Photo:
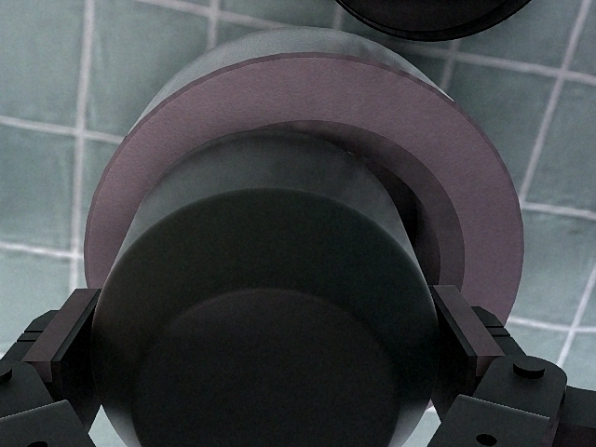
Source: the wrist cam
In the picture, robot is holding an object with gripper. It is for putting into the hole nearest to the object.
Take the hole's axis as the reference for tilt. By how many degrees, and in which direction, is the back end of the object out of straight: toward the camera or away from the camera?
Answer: 6°, toward the camera

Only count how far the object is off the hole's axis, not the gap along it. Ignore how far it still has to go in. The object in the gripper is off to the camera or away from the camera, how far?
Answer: To the camera, 6.7 mm.

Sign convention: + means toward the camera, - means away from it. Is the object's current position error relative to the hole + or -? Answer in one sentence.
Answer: The error is +.

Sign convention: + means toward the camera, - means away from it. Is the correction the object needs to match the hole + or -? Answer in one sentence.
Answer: The correction is -.

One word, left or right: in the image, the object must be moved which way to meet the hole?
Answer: right

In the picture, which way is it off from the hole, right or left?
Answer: left
